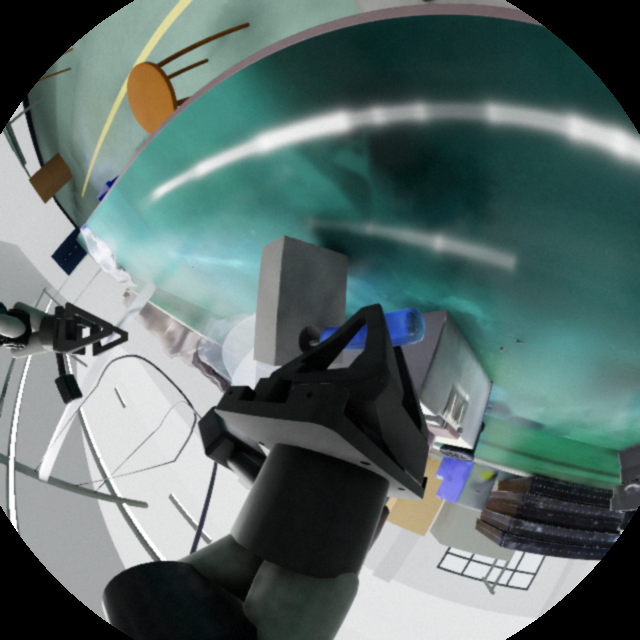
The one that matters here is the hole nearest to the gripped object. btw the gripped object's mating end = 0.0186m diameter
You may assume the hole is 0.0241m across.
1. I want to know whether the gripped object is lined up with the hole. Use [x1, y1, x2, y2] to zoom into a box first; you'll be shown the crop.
[270, 290, 380, 400]
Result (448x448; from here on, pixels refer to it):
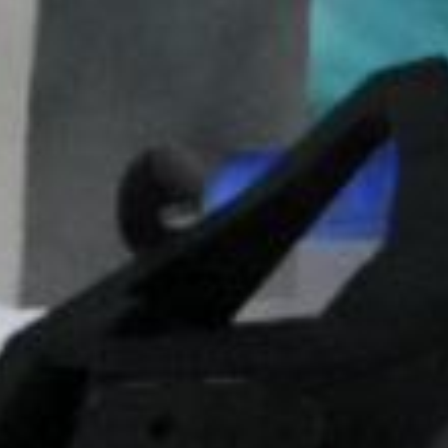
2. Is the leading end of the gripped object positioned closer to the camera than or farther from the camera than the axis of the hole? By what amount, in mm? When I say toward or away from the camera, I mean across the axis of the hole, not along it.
Closer, 1.9 mm
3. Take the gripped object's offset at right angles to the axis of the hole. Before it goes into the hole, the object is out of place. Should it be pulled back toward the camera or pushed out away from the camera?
Pushed out
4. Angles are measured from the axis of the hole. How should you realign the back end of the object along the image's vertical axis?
Tilt it down
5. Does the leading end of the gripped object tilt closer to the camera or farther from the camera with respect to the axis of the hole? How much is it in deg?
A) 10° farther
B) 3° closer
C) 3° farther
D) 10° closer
D
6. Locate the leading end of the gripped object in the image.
[167, 217]
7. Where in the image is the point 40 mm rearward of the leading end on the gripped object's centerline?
[343, 187]
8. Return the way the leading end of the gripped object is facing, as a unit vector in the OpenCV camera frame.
[-0.76, 0.18, 0.63]
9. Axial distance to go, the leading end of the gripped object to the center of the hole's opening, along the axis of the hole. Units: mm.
2.5 mm
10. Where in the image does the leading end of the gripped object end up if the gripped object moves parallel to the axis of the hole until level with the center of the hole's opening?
[159, 216]
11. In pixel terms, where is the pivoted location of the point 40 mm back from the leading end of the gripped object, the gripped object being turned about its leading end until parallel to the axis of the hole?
[316, 232]
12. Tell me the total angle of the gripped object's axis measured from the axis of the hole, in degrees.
15°
